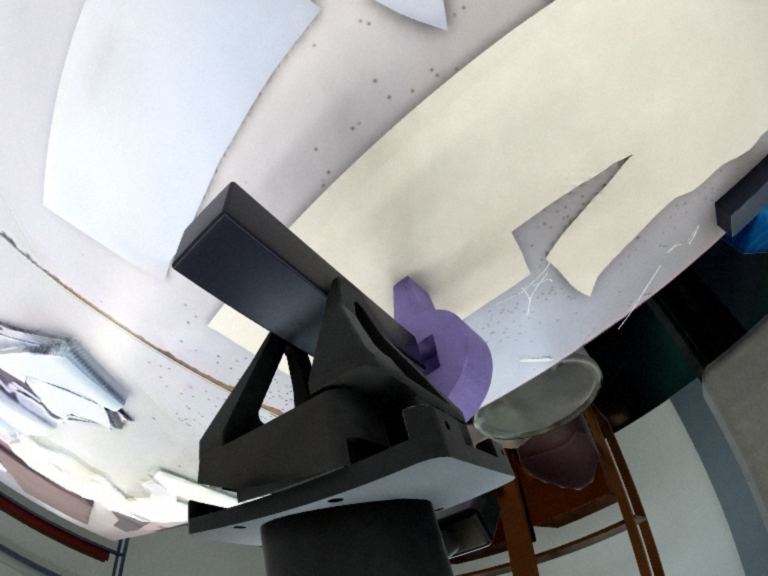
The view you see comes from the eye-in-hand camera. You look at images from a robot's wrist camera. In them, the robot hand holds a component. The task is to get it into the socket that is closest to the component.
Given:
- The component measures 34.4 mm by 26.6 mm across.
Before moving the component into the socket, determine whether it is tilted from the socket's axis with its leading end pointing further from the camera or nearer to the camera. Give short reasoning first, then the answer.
Leading end at (398, 365)
50 mm back along its center line: (348, 331)
If it were straight, that would be at (338, 325)
The difference has a component of 9.2 px nearer to the camera
At about 0.85 px/mm, that's 9.2 / 0.85 = 10.8 mm
Its back end leans asin(10.8 / 50) = 12° that way, so its leading end points further from the camera
Final answer: further

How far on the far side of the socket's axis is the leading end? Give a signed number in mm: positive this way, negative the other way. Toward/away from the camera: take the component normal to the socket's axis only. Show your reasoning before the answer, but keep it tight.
Leading end at (398, 365), socket at (414, 363)
Gap along the axis ≈ 6.5 mm
Pushed straight in, it lands at (405, 370)
Its miss has a component of 3.8 px further from the camera
Scale that way ≈ 1.0 px/mm
Offset = 3.8 / 1.0 = 3.8 mm
Final answer: 3.8
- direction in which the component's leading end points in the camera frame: [0.56, 0.51, 0.65]
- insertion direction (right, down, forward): [0.68, 0.55, 0.48]
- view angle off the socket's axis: 50°
